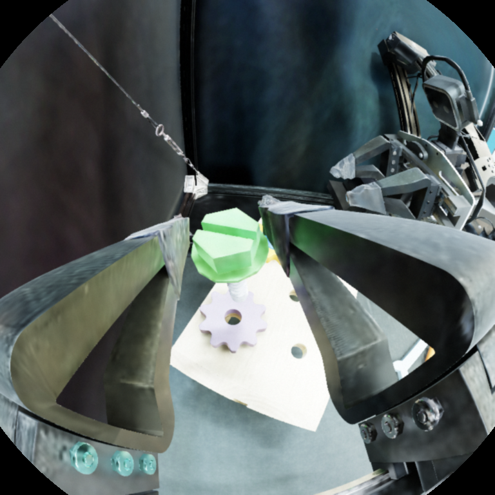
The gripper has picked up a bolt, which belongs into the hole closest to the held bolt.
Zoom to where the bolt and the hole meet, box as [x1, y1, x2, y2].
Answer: [180, 220, 310, 350]
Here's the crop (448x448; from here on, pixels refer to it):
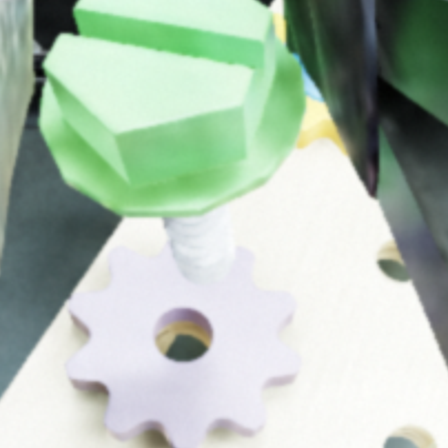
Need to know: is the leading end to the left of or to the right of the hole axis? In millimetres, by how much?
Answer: right, 4 mm
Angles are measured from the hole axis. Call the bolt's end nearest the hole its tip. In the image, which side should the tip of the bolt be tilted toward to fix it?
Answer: Left
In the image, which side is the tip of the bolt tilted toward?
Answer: Right
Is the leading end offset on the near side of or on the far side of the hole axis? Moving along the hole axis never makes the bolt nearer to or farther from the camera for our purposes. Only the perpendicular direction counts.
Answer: far side
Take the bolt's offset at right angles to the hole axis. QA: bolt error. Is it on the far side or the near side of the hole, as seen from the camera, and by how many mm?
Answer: Far side, 1 mm
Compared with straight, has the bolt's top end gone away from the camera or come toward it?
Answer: Toward
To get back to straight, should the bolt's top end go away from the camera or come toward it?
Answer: Away
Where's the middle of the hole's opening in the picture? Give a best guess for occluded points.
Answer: (183, 334)
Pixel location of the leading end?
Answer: (205, 258)
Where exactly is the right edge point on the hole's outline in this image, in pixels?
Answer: (213, 335)
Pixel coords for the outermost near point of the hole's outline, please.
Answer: (181, 362)
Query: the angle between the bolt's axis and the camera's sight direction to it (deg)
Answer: 25 deg
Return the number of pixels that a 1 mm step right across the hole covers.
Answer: 4.5
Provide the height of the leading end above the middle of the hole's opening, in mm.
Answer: 35 mm
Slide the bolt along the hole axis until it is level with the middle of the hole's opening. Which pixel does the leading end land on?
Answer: (200, 328)
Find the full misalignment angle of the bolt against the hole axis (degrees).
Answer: 8 deg
